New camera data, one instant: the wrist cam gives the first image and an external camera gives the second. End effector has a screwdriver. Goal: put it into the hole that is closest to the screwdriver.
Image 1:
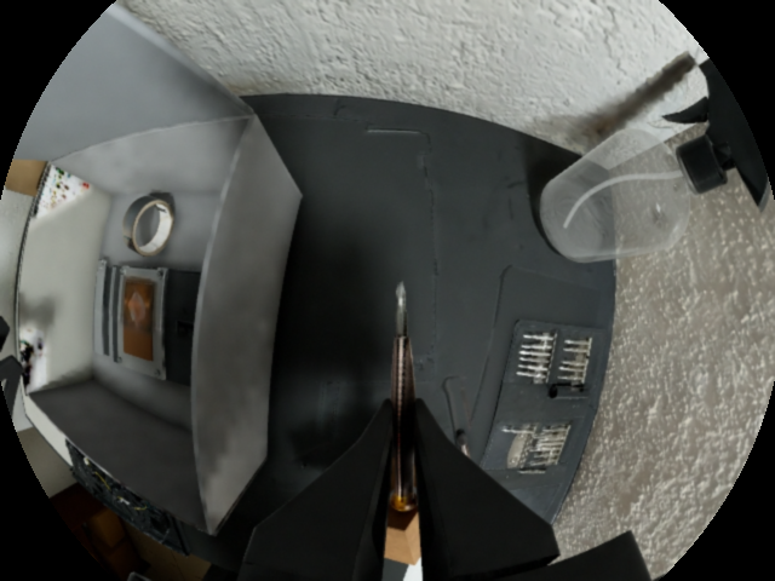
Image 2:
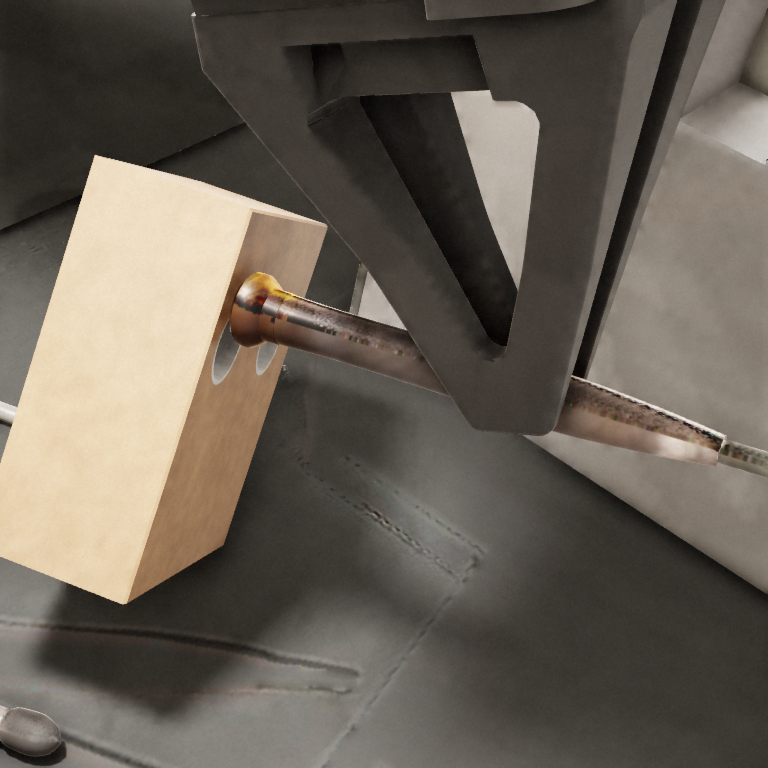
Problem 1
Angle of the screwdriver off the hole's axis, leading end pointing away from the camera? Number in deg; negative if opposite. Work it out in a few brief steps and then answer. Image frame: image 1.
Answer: If it were straight, the screwdriver would be seen about 49° from end-on
It's seen about 39° from end-on
Its back end leans 49 - 39 = 10° closer to the camera, so its leading end points farther from the camera
Answer: +10
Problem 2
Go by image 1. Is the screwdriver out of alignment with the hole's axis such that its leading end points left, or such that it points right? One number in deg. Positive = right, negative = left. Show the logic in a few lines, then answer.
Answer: Leading end at (404, 502)
50 mm back along its center line: (403, 426)
If it were straight, that would be at (383, 418)
The difference has a component of 17.3 px right
At about 2.42 px/mm, that's 17.3 / 2.42 = 7.1 mm
Its back end leans asin(7.1 / 50) = 8° that way, so its leading end points left
Answer: -8
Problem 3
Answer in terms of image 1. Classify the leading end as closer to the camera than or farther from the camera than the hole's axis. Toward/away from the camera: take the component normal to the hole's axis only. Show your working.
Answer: Image 1: leading end at (404, 502), hole at (404, 494)
Image 2: leading end at (244, 306), hole at (230, 343)
Let g be the gap along the axis, d the offset away from image 1's camera, and s the offset to the right in image 1
s ≈ -1.0 mm
In image 1 it looks -4.3 mm out along the axis: 0.77 g + 0.64 d = -4.3
In image 2 it looks -7.0 mm across the axis (down is positive): 0.74 d + 0.68 s = -7.0
Solving: g = 1.5 mm, d = -8.5 mm
Answer: Closer
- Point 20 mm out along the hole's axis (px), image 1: (397, 465)
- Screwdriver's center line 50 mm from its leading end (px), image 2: (499, 384)
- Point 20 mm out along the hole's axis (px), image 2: (331, 379)
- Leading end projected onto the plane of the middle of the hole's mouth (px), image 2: (236, 304)
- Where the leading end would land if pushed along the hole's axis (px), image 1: (404, 504)
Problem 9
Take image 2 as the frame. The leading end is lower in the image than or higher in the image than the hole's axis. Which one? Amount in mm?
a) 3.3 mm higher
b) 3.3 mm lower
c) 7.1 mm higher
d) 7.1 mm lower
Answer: c
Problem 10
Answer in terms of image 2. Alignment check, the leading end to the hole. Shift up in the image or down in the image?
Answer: Down
